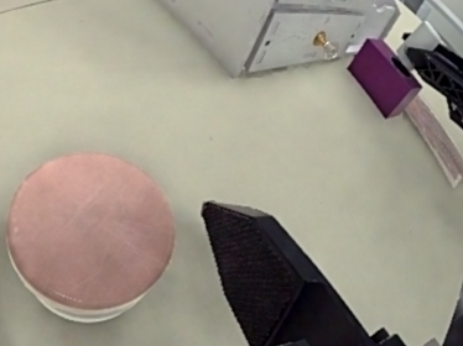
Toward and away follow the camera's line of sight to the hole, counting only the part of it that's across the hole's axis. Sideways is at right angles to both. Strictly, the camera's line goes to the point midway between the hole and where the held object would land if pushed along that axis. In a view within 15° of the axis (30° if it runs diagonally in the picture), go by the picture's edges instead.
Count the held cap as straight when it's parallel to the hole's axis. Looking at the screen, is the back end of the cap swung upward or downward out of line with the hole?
downward

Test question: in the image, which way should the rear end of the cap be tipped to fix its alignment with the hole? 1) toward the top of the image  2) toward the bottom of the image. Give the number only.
1

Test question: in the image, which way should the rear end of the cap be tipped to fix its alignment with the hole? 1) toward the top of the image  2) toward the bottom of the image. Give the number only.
1
